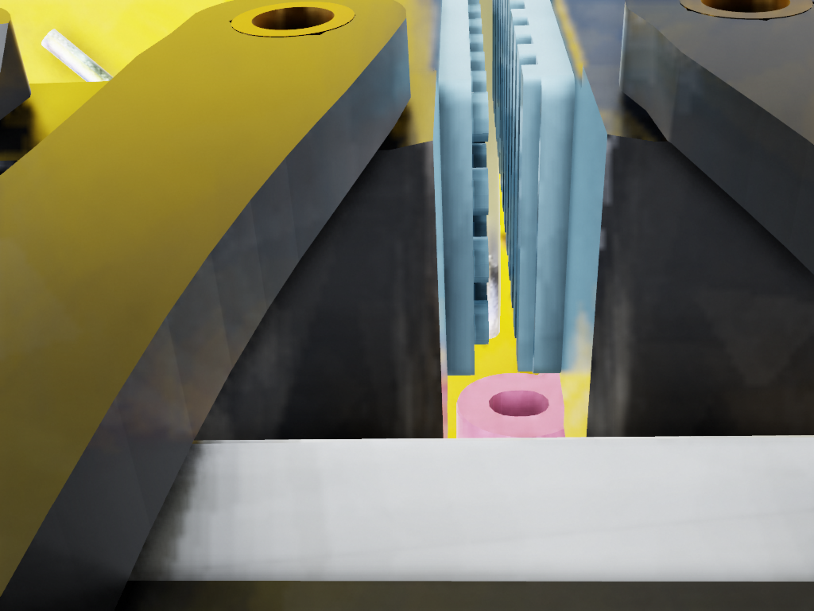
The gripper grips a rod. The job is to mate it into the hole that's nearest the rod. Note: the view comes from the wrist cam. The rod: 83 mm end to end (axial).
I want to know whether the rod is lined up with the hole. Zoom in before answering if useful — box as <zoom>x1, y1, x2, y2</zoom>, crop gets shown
<zoom>220, 90, 660, 530</zoom>
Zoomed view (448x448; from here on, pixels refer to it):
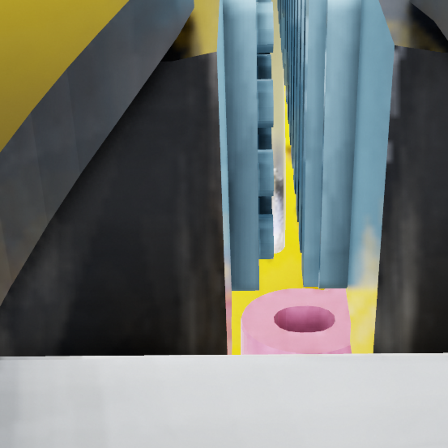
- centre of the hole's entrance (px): (304, 318)
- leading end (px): (272, 248)
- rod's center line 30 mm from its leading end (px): (275, 50)
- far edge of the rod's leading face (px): (273, 241)
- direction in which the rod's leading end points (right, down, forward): [0.04, 0.84, 0.54]
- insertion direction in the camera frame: [0.03, 0.90, 0.43]
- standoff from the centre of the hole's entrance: 13.5 mm
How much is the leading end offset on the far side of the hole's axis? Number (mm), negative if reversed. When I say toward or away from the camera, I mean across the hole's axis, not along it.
-3.3
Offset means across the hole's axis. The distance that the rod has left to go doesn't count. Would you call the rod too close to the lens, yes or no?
Yes
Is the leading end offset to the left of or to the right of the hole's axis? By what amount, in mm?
left, 4.8 mm
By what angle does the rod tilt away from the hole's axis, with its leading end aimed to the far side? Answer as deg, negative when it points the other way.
7.4
